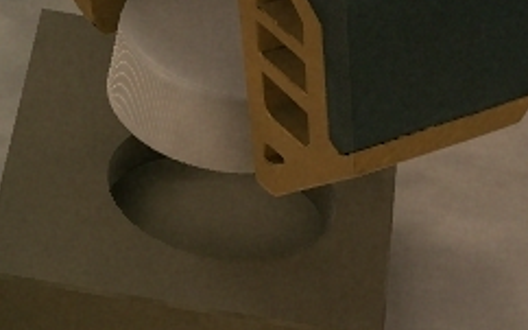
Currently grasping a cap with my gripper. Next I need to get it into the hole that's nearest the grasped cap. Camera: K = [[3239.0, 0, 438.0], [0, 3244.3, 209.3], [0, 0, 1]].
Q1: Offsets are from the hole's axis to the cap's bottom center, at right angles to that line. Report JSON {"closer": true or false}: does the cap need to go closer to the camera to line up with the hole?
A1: {"closer": false}
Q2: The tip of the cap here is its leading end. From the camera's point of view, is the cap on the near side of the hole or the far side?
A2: The near side.
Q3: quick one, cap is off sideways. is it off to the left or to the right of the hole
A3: to the left
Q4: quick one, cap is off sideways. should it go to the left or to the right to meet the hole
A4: to the right
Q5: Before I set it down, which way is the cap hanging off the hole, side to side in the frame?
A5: Left
